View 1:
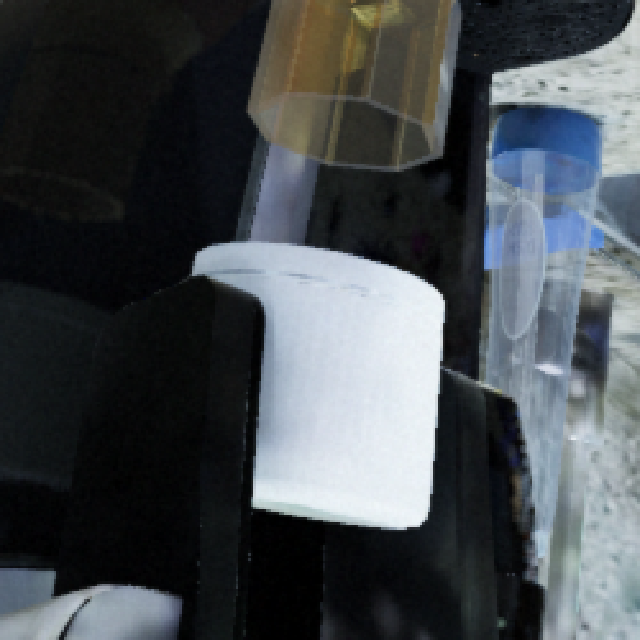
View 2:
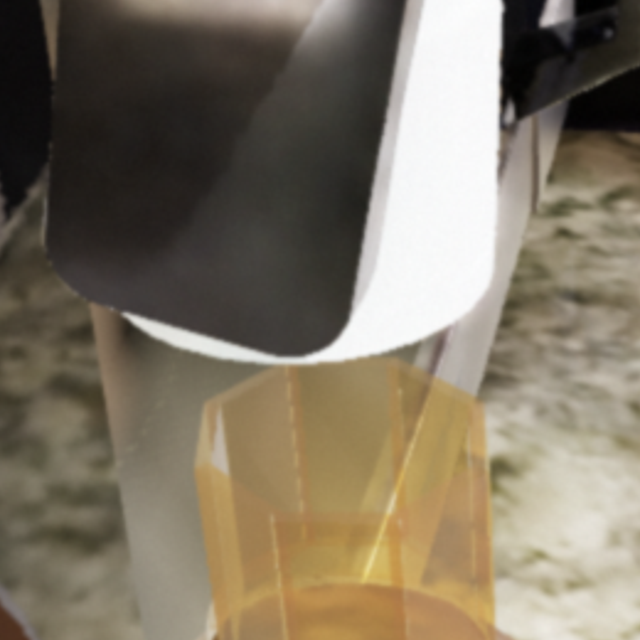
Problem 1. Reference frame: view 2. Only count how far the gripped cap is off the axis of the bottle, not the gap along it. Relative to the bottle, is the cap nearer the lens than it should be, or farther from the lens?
Nearer
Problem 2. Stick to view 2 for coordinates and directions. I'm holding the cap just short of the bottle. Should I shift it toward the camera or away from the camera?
I should shift it away from the camera.
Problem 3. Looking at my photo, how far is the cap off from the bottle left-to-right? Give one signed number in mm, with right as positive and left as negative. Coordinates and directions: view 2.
-2.4 mm
